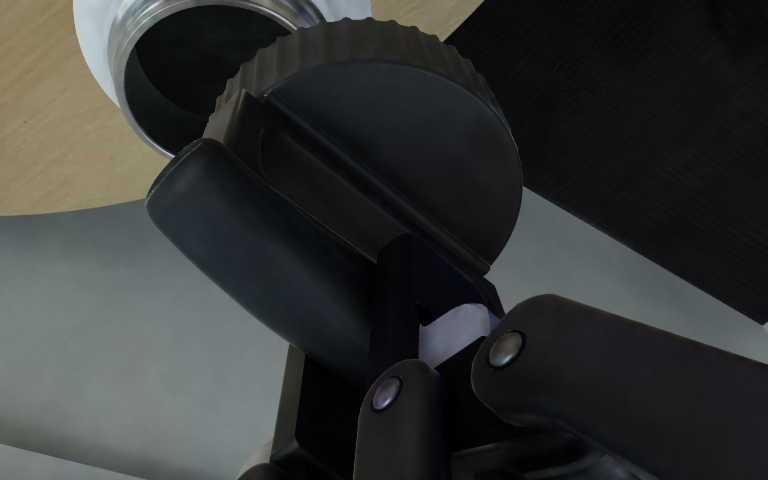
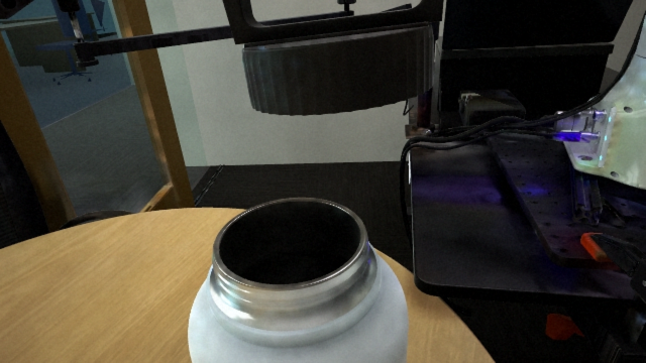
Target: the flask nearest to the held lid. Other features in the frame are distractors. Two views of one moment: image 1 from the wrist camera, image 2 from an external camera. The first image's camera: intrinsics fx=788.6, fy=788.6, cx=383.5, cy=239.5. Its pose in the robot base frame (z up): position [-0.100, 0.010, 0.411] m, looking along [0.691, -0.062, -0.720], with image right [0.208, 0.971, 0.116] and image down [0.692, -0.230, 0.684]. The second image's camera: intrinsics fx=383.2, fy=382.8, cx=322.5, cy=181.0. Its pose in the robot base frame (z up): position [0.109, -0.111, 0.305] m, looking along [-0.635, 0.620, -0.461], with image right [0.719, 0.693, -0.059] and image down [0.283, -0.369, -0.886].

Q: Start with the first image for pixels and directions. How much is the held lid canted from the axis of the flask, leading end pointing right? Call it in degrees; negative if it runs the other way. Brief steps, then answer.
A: Leading end at (356, 158)
30 mm back along its center line: (367, 237)
If it were straight, that would be at (369, 248)
The difference has a component of 2.6 px left
At about 4.94 px/mm, that's 2.6 / 4.94 = 0.5 mm
Its back end leans asin(0.5 / 30) = 1° that way, so its leading end points right
Answer: 1
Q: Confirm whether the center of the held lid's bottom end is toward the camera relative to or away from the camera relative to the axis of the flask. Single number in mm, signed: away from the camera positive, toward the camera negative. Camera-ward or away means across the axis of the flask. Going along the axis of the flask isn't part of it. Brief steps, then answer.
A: The first image: leading end at (356, 158), flask at (224, 94)
The second image: leading end at (340, 92), flask at (290, 234)
Let g be the gap along the axis, d the offset away from the first image's camera, and s the offset to the right in the first image
s ≈ 32.3 mm
In the first image it looks 11.7 mm out along the axis: 0.54 g + 0.83 d - 0.11 s = 11.7
In the second image it looks 51.1 mm out along the axis: 0.82 g - 0.53 d + 0.22 s = 51.1
Solving: g = 46.1 mm, d = -11.6 mm
Answer: -11.6
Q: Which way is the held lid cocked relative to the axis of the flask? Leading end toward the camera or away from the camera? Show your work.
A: Leading end at (356, 158)
30 mm back along its center line: (367, 237)
If it were straight, that would be at (369, 248)
The difference has a component of 10.4 px toward the camera
At about 3.6 px/mm, that's 10.4 / 3.6 = 2.9 mm
Its back end leans asin(2.9 / 30) = 6° that way, so its leading end points away from the camera
Answer: away
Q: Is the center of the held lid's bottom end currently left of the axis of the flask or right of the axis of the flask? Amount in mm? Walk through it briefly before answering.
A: Leading end at (356, 158), flask at (224, 94)
Gap along the axis ≈ 46.0 mm
Pushed straight on, it lands at (341, 55)
Its miss has a component of 118.3 px right
Scale that way ≈ 3.67 px/mm
Offset = 118.3 / 3.67 = 32.2 mm
Answer: right, 32.2 mm
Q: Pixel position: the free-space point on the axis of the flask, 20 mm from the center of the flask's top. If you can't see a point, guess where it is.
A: (222, 137)
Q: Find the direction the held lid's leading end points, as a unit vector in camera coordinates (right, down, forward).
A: [-0.10, -0.61, 0.78]
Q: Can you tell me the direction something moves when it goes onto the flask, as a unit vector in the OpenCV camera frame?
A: [-0.12, -0.68, 0.72]
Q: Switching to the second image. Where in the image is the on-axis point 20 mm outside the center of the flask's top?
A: (285, 188)
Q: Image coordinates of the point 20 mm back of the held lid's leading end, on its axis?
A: (334, 37)
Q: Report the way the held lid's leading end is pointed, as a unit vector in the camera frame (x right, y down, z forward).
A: [0.12, 0.91, 0.39]
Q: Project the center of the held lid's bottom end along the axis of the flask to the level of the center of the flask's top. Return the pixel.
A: (344, 196)
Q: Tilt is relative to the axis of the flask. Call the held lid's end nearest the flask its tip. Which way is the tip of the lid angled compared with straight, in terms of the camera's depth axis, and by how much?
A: Toward the camera, 4°
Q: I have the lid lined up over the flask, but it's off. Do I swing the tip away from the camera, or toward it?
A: Away from the camera.
